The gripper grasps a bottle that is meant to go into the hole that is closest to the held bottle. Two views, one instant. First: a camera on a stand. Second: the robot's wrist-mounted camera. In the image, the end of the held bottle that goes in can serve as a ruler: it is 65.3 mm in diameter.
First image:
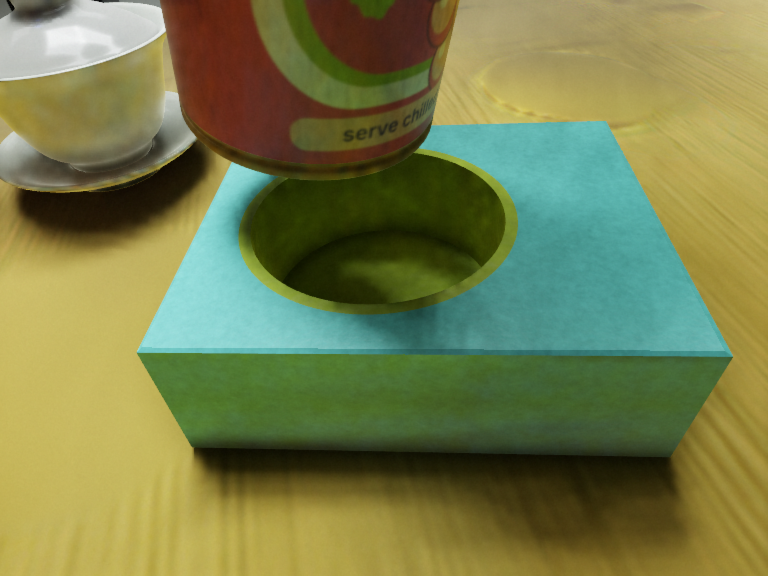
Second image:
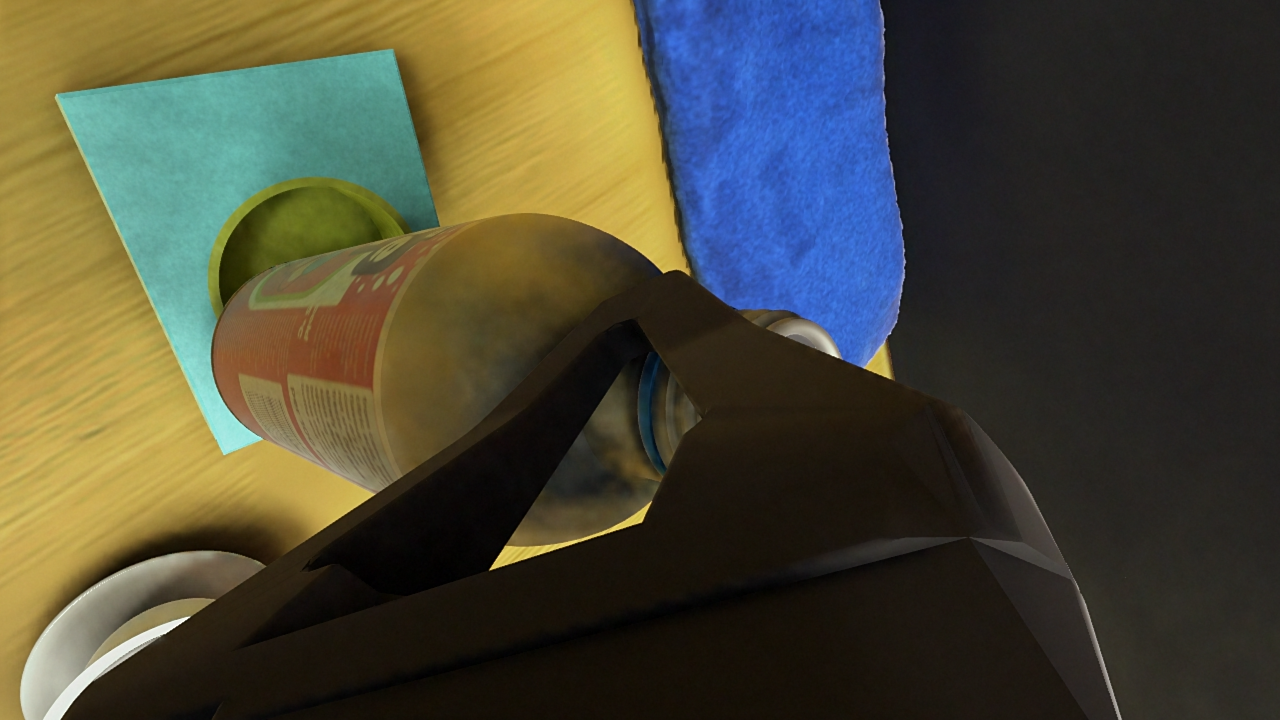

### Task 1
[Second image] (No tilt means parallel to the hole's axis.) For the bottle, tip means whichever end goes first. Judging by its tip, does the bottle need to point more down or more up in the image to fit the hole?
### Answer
up

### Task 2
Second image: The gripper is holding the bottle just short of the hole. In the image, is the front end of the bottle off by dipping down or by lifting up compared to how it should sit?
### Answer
down

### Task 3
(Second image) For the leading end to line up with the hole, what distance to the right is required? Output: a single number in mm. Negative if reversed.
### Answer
+12.1

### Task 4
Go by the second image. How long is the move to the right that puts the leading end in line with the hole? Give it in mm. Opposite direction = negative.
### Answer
+12.1

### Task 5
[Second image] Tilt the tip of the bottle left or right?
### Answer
Right

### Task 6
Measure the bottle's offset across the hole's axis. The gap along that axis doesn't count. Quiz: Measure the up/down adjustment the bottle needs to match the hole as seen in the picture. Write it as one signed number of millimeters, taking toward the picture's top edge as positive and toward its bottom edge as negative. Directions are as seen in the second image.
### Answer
+19.5 mm

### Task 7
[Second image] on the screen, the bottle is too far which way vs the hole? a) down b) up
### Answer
a
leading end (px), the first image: [310, 103]
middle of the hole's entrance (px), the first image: [377, 214]
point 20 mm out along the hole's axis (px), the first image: [372, 148]
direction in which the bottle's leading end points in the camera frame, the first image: [-0.12, 0.64, 0.76]
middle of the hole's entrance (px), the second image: [326, 281]
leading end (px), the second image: [319, 354]
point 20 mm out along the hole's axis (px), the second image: [343, 291]
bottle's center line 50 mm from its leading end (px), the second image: [376, 361]
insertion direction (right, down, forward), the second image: [-0.63, -0.25, 0.73]
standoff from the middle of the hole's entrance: 25.3 mm
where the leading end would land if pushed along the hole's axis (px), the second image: [299, 338]
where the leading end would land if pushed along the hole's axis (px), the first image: [323, 185]

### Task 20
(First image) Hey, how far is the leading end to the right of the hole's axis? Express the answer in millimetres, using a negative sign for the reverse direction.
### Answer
-14.3

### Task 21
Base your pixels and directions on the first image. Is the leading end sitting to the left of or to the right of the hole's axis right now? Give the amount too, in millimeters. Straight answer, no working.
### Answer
left, 14.3 mm
